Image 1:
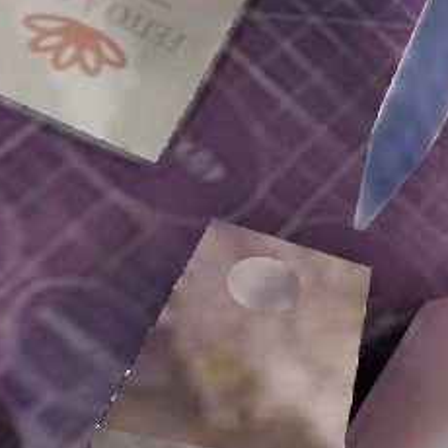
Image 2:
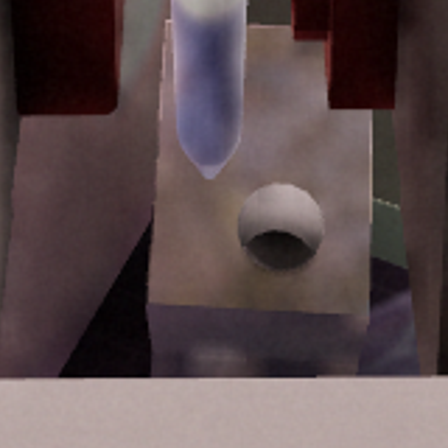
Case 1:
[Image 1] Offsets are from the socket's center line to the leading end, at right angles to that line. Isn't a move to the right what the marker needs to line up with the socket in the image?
No
